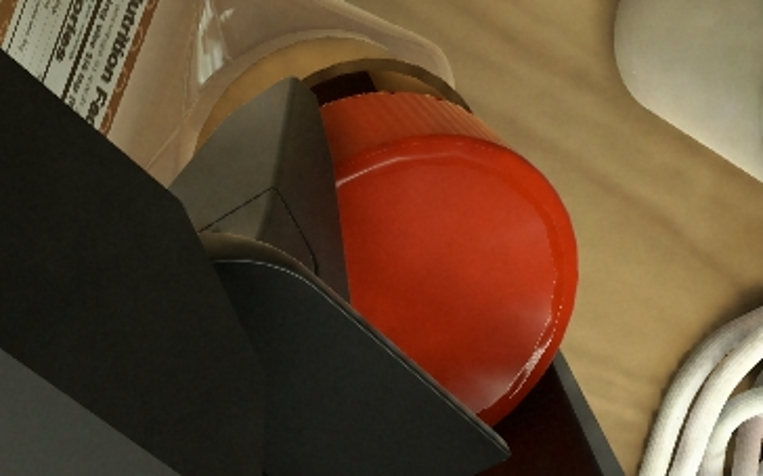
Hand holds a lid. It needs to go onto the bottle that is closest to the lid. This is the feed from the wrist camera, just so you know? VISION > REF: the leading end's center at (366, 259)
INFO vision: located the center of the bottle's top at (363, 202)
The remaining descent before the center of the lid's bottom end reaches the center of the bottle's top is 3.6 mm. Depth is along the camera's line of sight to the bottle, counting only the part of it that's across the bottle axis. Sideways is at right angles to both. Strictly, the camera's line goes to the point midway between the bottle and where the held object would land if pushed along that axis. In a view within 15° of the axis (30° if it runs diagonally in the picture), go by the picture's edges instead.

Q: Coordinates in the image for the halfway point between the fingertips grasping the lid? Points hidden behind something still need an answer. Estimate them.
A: (376, 212)

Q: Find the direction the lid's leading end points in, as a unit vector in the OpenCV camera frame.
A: [-0.36, -0.44, 0.82]

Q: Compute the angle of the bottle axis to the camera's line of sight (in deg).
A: 34

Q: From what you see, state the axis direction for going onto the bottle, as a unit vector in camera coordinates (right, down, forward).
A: [-0.45, -0.36, 0.82]

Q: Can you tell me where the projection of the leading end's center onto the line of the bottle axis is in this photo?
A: (376, 212)

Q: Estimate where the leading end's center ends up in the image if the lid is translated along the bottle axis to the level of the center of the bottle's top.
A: (352, 249)

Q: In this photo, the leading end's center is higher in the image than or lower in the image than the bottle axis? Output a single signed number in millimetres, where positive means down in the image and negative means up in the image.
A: 5.4

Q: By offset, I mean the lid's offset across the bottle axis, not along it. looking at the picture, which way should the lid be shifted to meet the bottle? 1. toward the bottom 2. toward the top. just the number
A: 2

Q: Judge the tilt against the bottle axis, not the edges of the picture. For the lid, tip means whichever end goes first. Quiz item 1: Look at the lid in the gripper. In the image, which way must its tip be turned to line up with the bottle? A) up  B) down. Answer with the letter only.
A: B

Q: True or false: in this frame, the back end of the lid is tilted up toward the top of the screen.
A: False

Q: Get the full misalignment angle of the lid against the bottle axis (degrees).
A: 7
